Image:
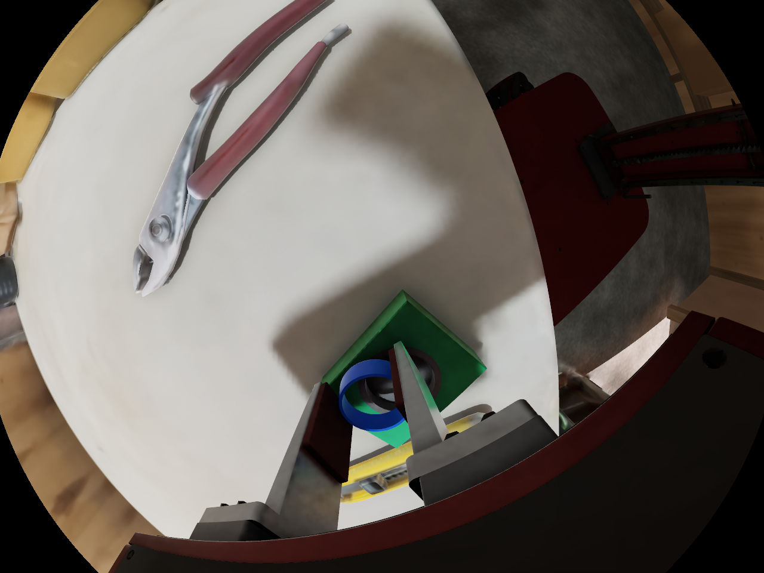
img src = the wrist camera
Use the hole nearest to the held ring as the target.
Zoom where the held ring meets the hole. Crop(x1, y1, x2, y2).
crop(290, 250, 510, 470)
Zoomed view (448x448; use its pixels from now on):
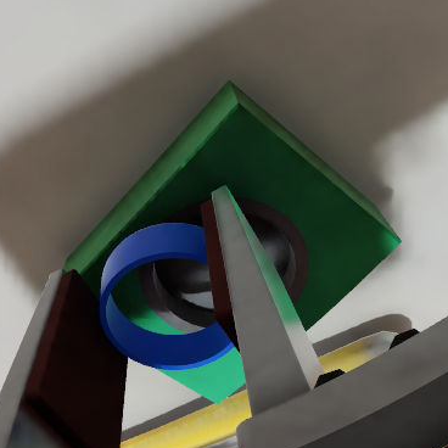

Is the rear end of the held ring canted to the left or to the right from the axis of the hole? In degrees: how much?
0 degrees

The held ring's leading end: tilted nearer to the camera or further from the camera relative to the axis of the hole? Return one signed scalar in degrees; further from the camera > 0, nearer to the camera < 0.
0

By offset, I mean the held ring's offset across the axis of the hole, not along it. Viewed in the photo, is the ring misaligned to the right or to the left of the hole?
Left

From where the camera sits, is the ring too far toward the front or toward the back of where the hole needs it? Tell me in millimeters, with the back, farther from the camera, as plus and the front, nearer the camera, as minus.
-4 mm

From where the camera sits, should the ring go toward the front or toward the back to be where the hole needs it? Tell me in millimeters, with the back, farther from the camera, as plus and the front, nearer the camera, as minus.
+4 mm
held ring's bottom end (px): [174, 284]
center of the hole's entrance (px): [224, 273]
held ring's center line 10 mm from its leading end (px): [174, 309]
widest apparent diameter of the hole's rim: 143 px
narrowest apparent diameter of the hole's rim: 117 px
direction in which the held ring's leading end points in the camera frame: [-0.03, -0.21, 0.98]
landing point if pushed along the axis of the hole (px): [174, 265]
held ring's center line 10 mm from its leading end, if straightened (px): [174, 310]
